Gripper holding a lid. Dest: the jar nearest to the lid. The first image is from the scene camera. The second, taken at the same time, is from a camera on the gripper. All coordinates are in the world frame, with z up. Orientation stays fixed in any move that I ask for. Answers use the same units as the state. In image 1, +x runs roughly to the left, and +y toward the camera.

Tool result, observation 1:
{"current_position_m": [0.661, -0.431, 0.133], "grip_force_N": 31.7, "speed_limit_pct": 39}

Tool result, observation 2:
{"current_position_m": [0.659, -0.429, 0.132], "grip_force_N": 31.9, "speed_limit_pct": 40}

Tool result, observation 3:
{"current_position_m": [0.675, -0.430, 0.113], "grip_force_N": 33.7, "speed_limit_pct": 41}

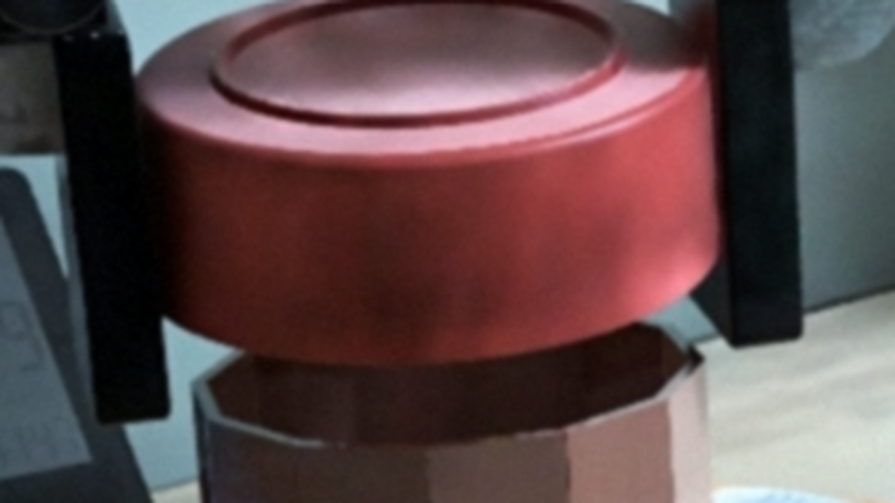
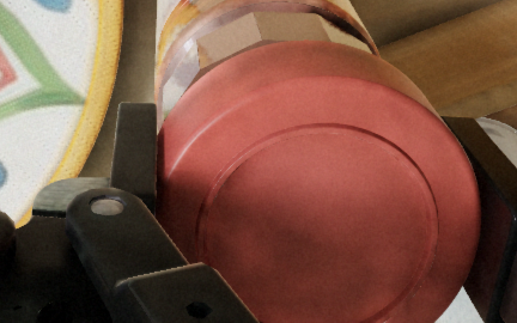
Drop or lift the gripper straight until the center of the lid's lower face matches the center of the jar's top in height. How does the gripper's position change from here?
[0.000, 0.000, -0.012]
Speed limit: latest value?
41%
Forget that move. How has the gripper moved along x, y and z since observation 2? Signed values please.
[0.016, -0.001, -0.019]
